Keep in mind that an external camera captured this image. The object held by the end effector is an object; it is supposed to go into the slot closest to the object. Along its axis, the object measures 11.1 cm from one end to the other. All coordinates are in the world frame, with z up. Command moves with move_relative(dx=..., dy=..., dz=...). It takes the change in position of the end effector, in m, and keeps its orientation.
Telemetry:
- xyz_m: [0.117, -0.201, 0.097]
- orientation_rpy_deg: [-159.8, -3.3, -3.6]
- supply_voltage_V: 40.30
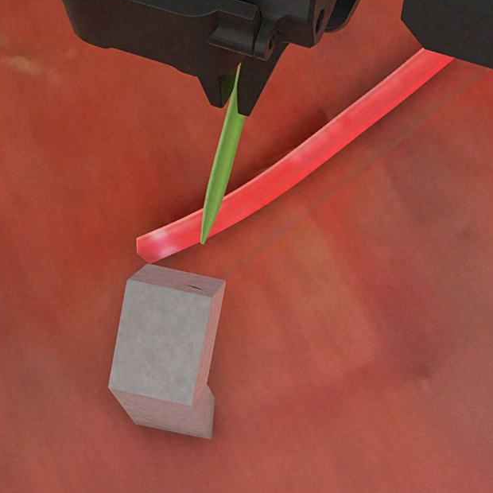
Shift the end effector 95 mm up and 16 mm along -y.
move_relative(dx=0.000, dy=-0.016, dz=0.095)
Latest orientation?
[-159.8, -3.3, -3.6]
